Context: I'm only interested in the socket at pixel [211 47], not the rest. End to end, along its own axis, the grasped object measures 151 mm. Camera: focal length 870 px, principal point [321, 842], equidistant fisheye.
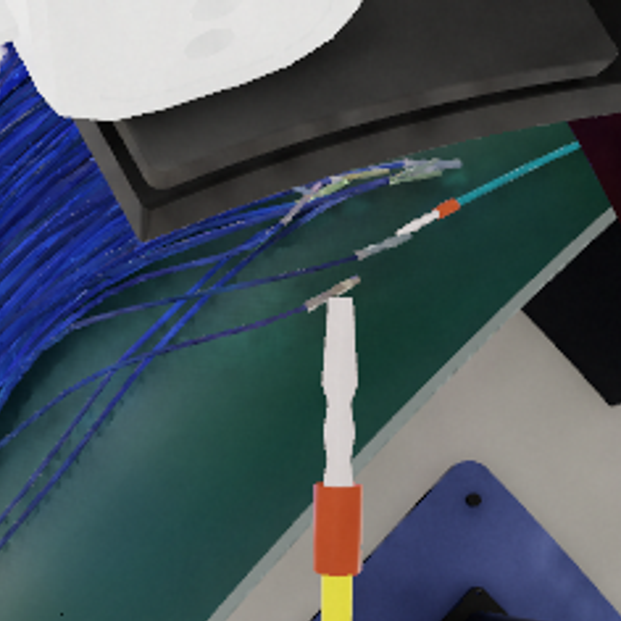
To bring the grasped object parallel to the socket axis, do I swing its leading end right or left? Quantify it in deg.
left, 25.5°

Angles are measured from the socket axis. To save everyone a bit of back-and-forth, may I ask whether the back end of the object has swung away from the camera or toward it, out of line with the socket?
Away

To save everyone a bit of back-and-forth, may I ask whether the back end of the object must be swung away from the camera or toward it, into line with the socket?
Toward

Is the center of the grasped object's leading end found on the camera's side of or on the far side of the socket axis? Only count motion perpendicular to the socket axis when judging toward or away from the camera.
far side

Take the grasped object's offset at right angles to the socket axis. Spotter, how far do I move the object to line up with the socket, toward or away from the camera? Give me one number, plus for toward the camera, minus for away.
+6.9 mm
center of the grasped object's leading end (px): [340, 298]
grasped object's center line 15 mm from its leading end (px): [337, 531]
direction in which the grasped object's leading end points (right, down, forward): [0.01, -0.86, -0.51]
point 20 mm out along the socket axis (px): [365, 335]

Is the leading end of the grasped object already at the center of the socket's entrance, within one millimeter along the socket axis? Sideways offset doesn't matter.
no
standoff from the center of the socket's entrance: 16.2 mm
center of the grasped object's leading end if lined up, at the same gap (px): [335, 275]
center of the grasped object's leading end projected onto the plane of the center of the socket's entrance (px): [230, 91]
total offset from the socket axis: 6.9 mm
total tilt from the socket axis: 25.9°
